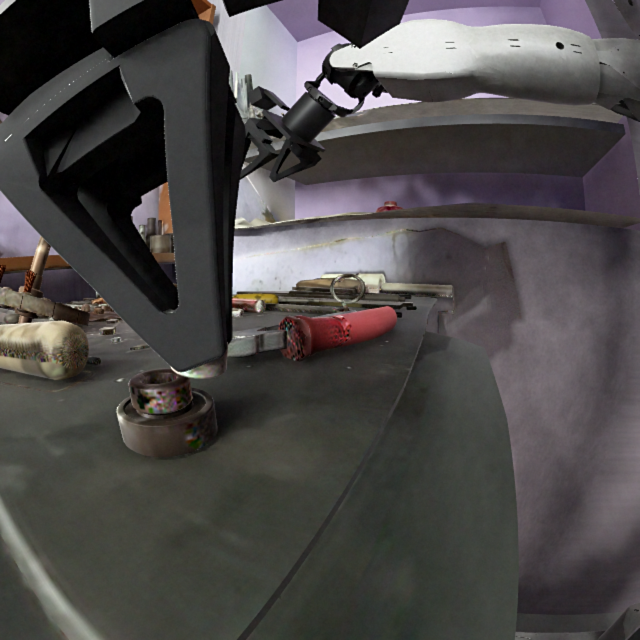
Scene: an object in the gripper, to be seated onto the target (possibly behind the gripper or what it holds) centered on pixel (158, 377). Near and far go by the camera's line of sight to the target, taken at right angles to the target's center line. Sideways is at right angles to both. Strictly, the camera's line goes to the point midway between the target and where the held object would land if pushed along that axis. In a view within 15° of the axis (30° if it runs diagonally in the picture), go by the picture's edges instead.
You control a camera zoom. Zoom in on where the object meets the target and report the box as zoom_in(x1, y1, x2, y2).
zoom_in(90, 250, 340, 500)
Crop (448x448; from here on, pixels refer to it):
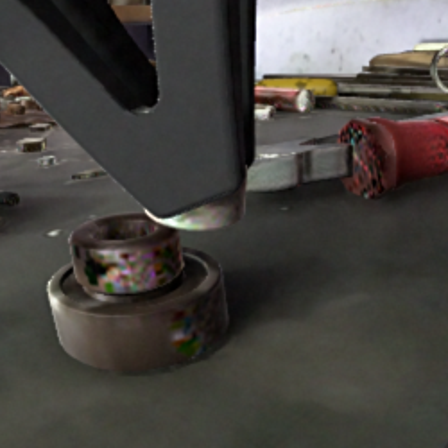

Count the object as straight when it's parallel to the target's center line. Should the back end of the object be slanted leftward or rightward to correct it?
It should be slanted leftward.
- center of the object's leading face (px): (194, 214)
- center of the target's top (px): (123, 227)
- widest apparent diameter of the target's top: 111 px
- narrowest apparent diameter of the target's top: 35 px
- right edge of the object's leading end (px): (243, 215)
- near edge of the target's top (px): (122, 247)
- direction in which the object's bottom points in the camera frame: [-0.14, 0.98, 0.15]
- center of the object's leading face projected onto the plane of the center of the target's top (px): (196, 229)
